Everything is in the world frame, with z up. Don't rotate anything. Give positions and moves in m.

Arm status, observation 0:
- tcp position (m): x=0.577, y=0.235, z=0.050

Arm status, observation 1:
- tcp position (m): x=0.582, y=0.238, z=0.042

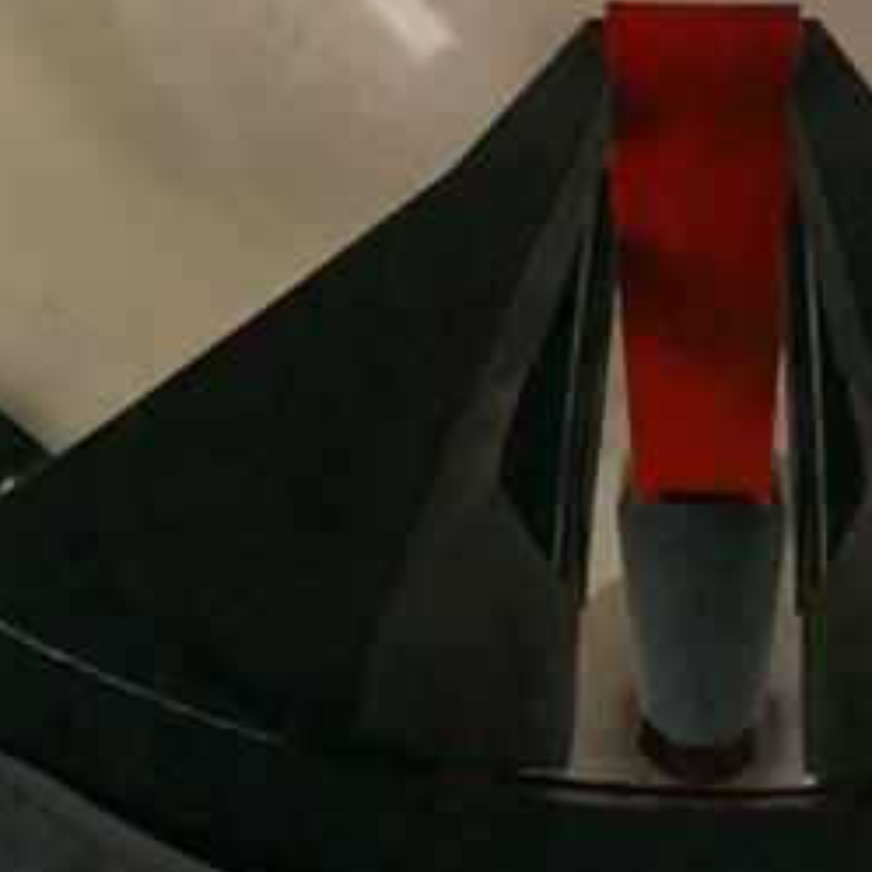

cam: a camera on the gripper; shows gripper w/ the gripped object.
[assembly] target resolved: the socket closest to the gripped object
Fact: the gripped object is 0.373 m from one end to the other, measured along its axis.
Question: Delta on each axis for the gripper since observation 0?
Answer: x=0.005, y=0.003, z=-0.008

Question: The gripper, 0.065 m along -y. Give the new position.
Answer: x=0.582, y=0.173, z=0.042
